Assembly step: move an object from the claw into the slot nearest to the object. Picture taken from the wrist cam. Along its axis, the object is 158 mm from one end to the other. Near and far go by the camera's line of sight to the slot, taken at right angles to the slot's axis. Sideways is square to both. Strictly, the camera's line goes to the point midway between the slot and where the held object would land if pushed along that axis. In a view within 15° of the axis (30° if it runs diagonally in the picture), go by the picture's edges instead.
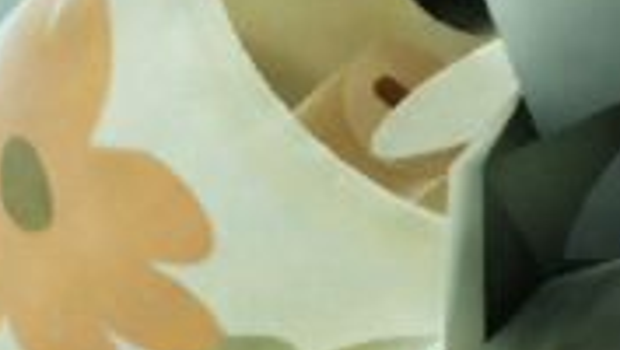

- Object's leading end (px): (375, 149)
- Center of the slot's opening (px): (410, 108)
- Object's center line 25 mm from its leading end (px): (497, 86)
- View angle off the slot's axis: 40 deg
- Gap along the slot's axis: 10.2 mm
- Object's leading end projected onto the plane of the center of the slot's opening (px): (339, 179)
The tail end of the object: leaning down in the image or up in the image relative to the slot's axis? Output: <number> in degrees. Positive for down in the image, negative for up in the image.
+9
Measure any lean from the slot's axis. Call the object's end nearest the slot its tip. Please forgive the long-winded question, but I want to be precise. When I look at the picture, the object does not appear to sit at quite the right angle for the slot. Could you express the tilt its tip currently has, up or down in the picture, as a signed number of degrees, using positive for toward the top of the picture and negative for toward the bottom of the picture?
+9°
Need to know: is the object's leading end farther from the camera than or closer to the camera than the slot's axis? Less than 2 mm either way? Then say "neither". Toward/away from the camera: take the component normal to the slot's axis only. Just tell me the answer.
Closer
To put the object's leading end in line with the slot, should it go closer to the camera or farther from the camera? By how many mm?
Farther, 18.3 mm
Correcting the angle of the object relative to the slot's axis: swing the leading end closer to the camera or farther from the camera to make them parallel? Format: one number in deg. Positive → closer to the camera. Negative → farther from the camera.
-5
